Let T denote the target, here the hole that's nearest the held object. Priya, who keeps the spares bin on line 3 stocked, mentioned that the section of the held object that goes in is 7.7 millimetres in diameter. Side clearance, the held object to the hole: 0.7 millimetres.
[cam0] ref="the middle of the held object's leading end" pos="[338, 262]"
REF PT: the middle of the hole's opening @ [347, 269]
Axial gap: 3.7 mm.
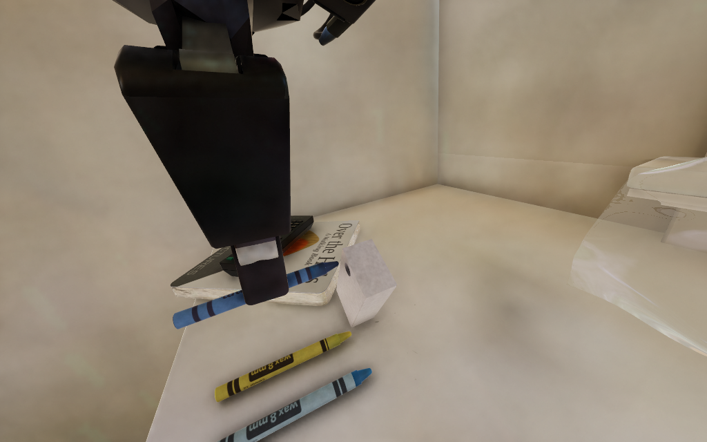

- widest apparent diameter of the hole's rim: 15 px
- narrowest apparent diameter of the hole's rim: 4 px
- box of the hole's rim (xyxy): [344, 262, 350, 276]
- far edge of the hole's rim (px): [345, 269]
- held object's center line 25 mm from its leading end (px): [299, 277]
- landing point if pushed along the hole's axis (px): [344, 260]
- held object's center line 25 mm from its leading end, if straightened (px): [298, 276]
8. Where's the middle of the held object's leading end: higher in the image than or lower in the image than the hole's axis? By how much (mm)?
5.6 mm higher
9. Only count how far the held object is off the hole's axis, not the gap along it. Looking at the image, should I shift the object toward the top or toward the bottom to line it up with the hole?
Shift it toward the bottom of the image.
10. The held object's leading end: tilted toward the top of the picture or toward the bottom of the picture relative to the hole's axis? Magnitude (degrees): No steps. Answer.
1 degree up
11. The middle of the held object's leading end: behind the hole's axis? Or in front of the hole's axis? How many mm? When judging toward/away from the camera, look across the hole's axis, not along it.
Unclear from this view: somewhere between 1.0 mm in front and 10.0 mm behind. I'd look again from closer, or from another side.
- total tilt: 1 degree
